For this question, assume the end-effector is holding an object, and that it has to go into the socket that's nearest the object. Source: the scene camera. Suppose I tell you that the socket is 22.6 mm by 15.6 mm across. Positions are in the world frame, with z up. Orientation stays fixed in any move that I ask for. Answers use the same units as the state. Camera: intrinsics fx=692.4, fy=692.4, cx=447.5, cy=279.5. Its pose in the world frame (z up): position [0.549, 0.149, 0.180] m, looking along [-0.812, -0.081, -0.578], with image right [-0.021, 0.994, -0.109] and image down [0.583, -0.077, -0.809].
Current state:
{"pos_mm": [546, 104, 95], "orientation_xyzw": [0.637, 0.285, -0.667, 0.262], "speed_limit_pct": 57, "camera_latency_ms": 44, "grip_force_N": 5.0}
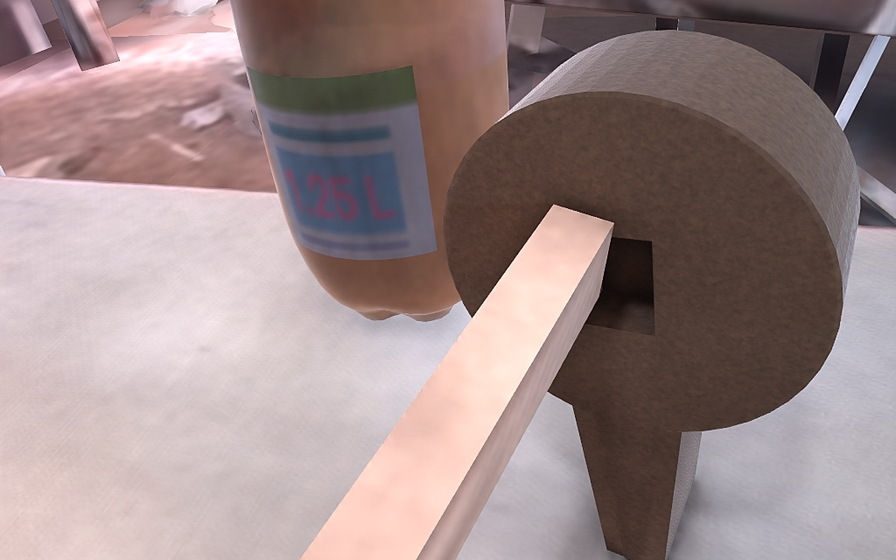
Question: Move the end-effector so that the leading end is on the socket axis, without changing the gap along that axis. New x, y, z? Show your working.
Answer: Now at [546, 104, 95]
Move by [3, 6, -8]
x: 546 + 3 = 549
y: 104 + 6 = 110
z: 95 - 8 = 87
=> [549, 110, 87]
